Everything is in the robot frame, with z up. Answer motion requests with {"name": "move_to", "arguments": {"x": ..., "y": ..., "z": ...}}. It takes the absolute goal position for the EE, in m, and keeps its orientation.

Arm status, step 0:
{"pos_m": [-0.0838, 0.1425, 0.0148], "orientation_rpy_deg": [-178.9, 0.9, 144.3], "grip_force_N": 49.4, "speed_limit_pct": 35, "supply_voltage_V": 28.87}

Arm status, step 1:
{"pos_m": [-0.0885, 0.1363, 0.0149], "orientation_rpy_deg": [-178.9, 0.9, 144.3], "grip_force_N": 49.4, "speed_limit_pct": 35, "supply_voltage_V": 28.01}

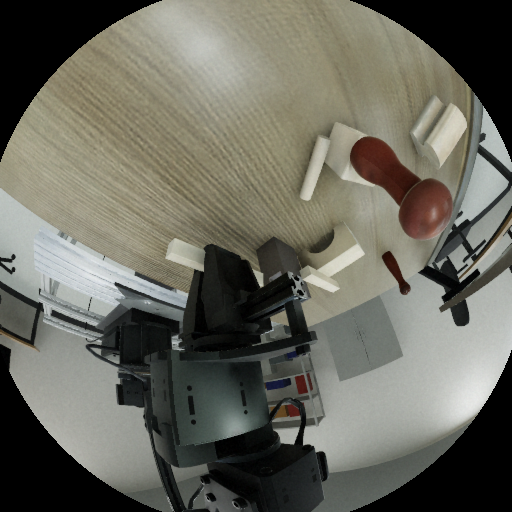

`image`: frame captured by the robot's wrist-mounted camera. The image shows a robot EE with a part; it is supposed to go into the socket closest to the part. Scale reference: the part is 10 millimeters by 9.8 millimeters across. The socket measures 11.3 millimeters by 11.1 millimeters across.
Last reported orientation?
[-178.9, 0.9, 144.3]

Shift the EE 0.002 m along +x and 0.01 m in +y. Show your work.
Now at [-0.0885, 0.1363, 0.0149]
Move by [0.0020, 0.0100, 0.0000]
x: -0.0885 + 0.0020 = -0.0865
y: 0.1363 + 0.0100 = 0.1463
z: 0.0149 + 0.0000 = 0.0149
Final answer: {"name": "move_to", "arguments": {"x": -0.0865, "y": 0.1463, "z": 0.0149}}

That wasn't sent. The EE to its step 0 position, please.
{"name": "move_to", "arguments": {"x": -0.0838, "y": 0.1425, "z": 0.0148}}
